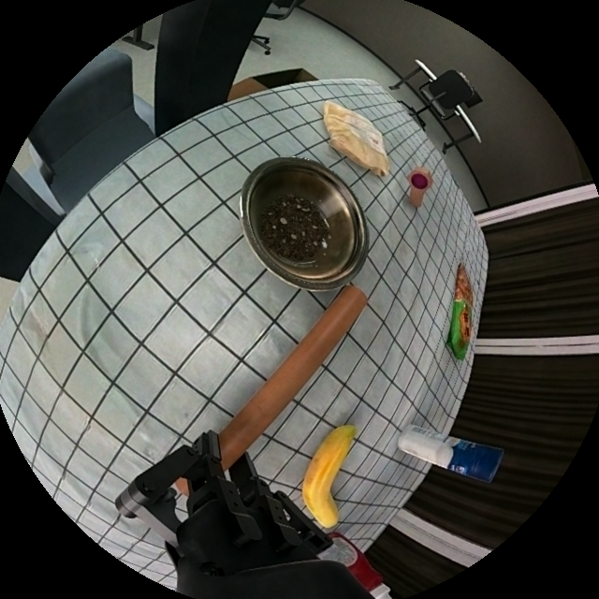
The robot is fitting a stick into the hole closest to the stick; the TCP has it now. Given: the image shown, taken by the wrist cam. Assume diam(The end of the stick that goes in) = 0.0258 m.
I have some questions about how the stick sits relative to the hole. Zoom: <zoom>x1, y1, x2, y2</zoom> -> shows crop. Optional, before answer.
<zoom>240, 100, 540, 400</zoom>
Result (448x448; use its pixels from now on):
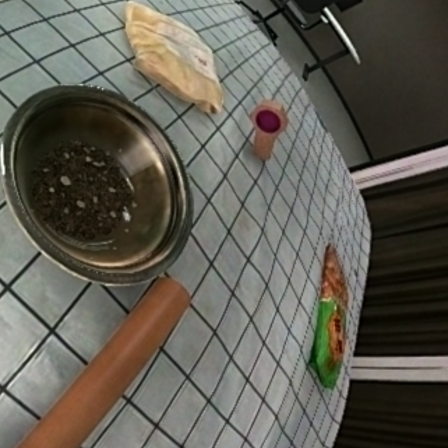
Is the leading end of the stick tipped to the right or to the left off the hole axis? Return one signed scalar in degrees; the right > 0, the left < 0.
6
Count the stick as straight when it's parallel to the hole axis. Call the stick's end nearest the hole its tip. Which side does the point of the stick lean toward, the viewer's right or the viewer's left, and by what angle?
The viewer's right, 6°
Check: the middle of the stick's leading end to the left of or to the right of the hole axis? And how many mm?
Left, 7 mm
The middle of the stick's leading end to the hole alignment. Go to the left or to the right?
Right
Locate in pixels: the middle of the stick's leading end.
(174, 291)
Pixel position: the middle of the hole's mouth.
(268, 121)
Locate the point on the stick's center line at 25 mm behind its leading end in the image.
(151, 320)
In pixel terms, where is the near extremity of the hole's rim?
(272, 112)
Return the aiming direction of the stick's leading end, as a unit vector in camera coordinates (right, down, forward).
[0.63, -0.70, 0.33]
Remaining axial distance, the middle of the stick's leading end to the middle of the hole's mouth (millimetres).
Hard to tell from this far: probably 228 to 269 mm. A closer look would settle it.
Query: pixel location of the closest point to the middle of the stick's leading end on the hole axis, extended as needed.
(184, 296)
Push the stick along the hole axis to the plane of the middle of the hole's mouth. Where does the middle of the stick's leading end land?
(261, 119)
